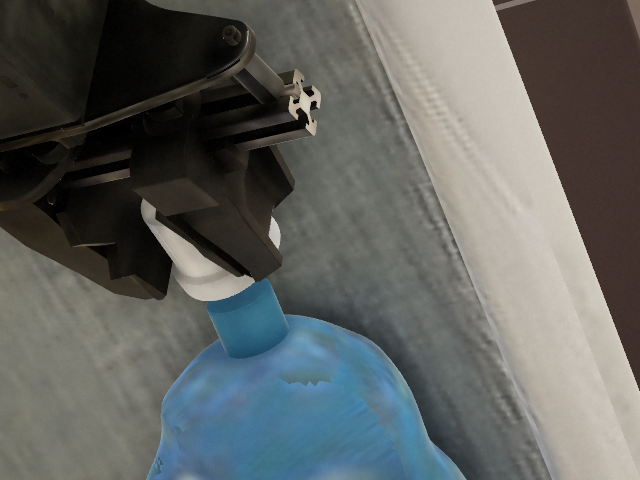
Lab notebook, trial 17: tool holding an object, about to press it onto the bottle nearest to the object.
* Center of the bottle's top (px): [237, 294]
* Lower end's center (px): [231, 257]
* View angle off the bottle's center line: 66°
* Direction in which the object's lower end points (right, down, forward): [0.47, 0.64, 0.61]
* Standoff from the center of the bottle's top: 8.0 mm
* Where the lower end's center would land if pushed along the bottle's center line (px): [244, 287]
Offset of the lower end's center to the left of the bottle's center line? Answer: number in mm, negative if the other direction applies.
-2.0
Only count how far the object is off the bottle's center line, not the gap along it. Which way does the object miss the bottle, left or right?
right
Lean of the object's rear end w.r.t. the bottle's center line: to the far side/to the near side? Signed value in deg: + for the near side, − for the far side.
14
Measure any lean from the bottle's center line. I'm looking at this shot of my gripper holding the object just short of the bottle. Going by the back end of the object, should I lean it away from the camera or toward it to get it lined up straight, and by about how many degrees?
Away from the camera, 14°
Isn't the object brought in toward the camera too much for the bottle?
No
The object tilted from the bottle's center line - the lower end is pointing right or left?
Right
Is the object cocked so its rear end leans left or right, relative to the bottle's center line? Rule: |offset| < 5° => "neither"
Left
